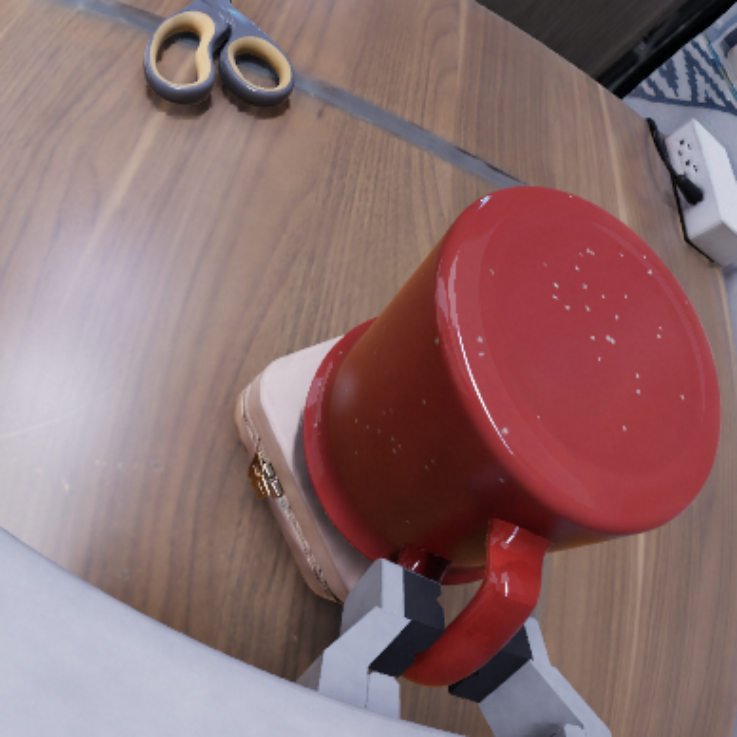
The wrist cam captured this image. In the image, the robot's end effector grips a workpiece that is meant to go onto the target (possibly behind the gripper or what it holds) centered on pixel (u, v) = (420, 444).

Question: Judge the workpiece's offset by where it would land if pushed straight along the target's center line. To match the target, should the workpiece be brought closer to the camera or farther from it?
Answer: Farther
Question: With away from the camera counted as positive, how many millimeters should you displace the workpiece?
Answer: 9 mm
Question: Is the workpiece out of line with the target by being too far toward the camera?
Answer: Yes
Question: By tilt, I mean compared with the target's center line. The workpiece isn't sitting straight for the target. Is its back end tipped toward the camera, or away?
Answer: Toward
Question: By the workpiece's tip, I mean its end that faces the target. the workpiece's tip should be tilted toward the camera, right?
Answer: yes
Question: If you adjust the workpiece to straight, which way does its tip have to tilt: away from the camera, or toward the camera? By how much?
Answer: Toward the camera, 4 degrees
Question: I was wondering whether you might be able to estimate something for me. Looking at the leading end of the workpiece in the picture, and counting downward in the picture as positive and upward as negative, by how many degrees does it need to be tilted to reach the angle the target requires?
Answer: -7°
